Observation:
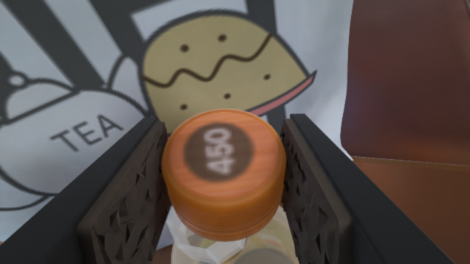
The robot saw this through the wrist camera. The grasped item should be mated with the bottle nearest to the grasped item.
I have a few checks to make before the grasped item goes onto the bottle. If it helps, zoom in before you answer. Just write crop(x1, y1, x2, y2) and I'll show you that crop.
crop(130, 4, 390, 264)
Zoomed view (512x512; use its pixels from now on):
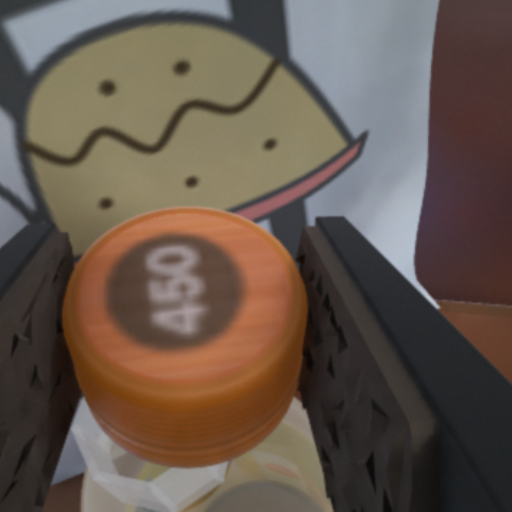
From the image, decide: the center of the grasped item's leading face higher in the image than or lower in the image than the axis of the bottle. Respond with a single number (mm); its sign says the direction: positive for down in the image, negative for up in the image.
-0.9
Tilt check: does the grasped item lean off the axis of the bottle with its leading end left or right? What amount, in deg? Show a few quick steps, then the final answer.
Leading end at (190, 362)
10 mm back along its center line: (187, 325)
If it were straight, that would be at (172, 329)
The difference has a component of 14.1 px right
At about 7.17 px/mm, that's 14.1 / 7.17 = 2.0 mm
Its tail end leans asin(2.0 / 10) = 12° that way, so its leading end points left
Answer: 12 degrees left
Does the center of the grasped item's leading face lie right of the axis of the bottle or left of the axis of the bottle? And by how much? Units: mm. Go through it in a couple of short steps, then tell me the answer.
Leading end at (190, 362), bottle at (144, 412)
Gap along the axis ≈ 14.8 mm
Pushed straight on, it lands at (211, 401)
Its miss has a component of 66.5 px right
Scale that way ≈ 5.7 px/mm
Offset = 66.5 / 5.7 = 11.7 mm
Answer: 11.7 mm right
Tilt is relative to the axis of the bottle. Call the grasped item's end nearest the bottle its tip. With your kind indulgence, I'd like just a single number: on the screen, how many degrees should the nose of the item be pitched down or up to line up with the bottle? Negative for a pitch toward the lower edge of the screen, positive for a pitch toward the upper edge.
+3°
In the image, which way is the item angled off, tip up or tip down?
Tip down
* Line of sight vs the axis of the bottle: 29 degrees
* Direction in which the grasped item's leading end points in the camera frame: [0.02, 0.64, 0.76]
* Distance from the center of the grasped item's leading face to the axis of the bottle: 11.7 mm
